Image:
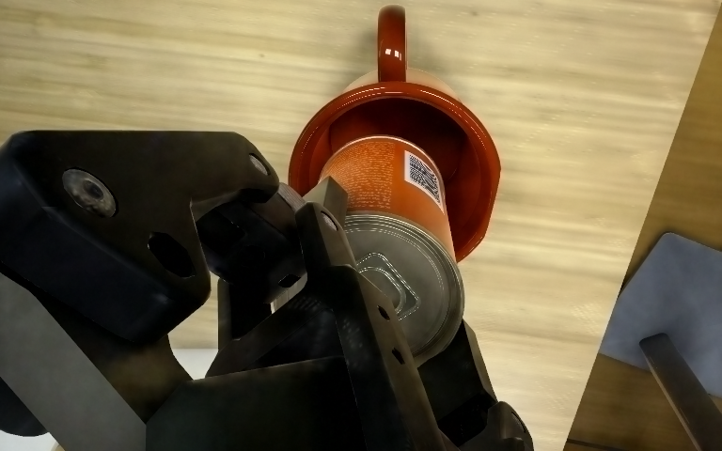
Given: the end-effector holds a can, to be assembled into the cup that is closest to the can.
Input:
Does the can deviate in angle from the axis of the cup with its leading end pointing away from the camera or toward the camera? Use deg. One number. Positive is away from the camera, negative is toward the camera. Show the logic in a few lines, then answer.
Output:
If it were straight, the can would be seen about 23° from end-on
It's seen about 20° from end-on
Its rear end leans 23 - 20 = 3° toward the camera, so its leading end points away from the camera
So: 3
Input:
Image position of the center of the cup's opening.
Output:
x=393, y=191
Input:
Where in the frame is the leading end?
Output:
x=380, y=196
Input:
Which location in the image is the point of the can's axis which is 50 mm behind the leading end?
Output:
x=374, y=248
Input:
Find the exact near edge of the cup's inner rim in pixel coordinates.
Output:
x=404, y=94
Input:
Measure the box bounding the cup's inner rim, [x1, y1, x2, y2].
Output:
[297, 94, 491, 274]
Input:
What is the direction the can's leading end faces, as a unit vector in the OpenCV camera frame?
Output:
[0.07, -0.39, 0.92]
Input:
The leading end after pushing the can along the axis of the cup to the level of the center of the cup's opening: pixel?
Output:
x=381, y=191
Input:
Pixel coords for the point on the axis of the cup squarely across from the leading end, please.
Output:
x=392, y=197
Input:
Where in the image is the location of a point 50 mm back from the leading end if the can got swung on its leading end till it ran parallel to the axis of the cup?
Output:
x=372, y=254
